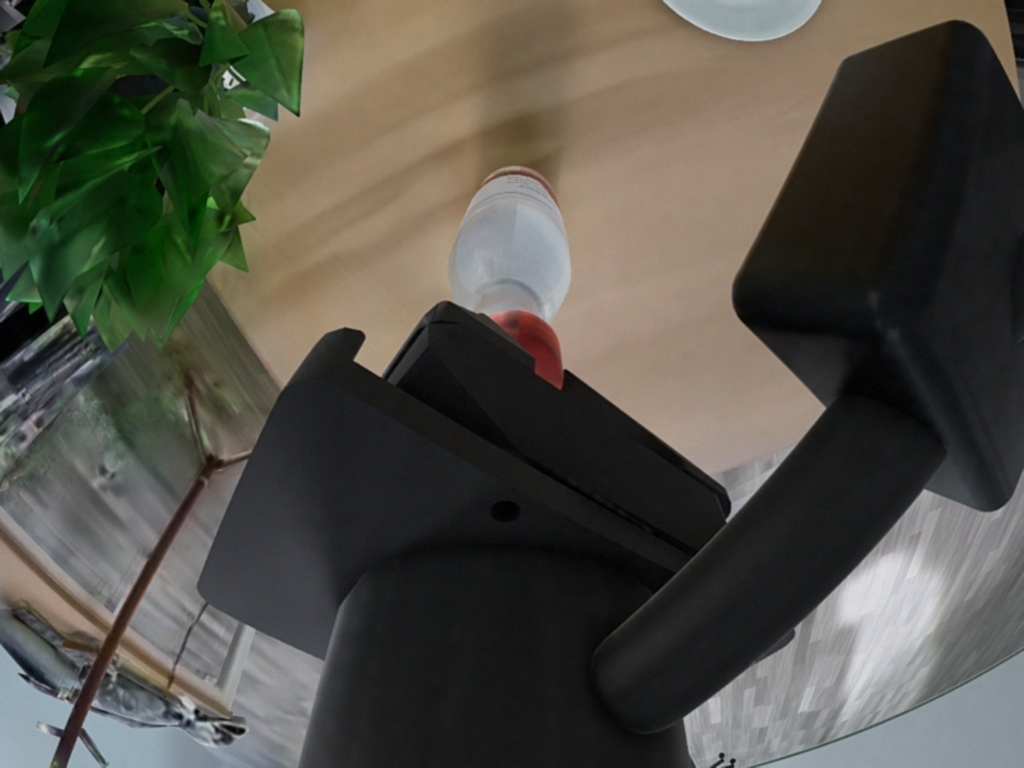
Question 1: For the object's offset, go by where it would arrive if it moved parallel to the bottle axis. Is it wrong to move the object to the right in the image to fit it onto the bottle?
Yes

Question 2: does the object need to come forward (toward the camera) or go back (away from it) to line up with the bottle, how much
back, 3.7 mm
